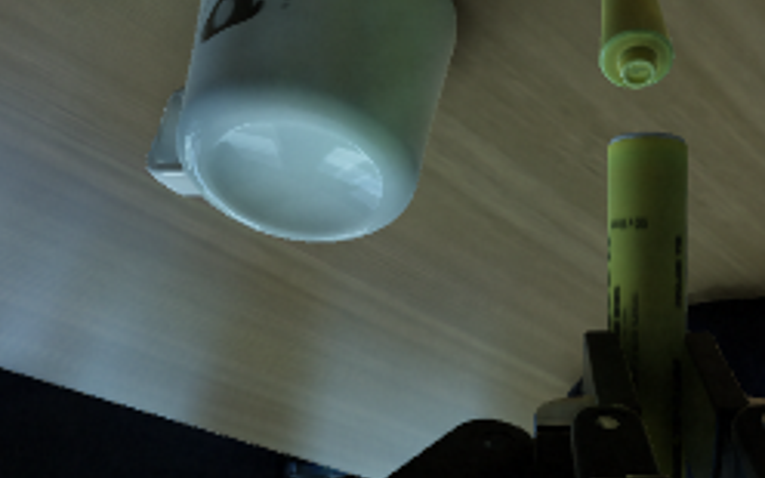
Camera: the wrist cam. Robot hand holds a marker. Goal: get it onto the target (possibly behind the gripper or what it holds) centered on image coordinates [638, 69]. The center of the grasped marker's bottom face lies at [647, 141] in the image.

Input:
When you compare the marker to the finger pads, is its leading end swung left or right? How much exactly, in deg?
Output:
1 degree right
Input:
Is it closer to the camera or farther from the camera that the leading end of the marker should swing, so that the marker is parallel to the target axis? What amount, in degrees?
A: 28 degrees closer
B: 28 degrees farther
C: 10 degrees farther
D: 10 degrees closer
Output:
B
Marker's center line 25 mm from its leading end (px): [647, 250]
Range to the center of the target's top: 20.1 cm
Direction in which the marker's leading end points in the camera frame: [0.01, -0.99, 0.13]
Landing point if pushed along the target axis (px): [638, 70]
